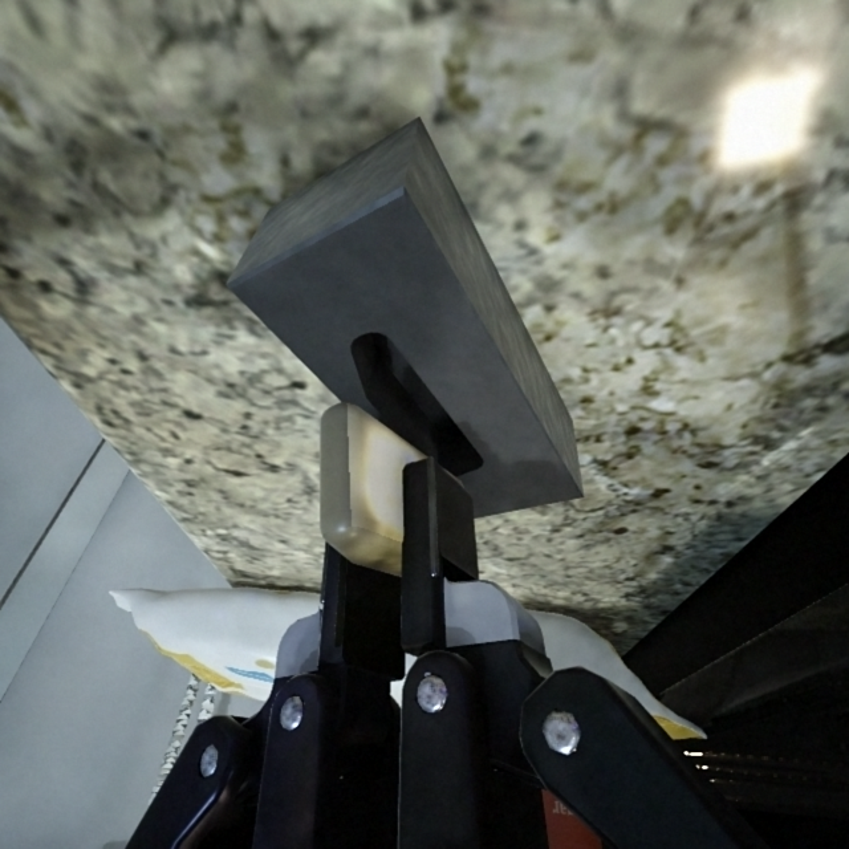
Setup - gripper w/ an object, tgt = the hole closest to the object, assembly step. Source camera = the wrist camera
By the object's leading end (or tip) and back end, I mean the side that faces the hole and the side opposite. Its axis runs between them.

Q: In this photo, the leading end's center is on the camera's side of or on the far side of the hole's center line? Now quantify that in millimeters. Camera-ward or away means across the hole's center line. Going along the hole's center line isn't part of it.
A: Far side, 1 mm
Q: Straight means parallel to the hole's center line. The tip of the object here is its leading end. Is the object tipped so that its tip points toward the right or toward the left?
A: Its tip points toward the left.
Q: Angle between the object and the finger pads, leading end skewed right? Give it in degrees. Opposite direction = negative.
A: -1
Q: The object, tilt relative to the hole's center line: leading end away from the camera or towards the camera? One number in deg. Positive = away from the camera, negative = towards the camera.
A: -7
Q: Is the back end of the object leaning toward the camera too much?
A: No
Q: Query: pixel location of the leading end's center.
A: [393, 454]
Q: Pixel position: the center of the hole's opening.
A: [415, 417]
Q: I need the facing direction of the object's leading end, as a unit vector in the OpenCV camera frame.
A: [-0.11, -0.85, 0.51]
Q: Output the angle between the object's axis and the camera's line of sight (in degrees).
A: 63 degrees
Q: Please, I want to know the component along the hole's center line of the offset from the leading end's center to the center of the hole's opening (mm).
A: 12 mm
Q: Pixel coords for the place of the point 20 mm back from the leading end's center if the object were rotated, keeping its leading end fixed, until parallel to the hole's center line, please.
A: [382, 529]
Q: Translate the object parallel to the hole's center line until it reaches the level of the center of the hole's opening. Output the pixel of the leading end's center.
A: [398, 417]
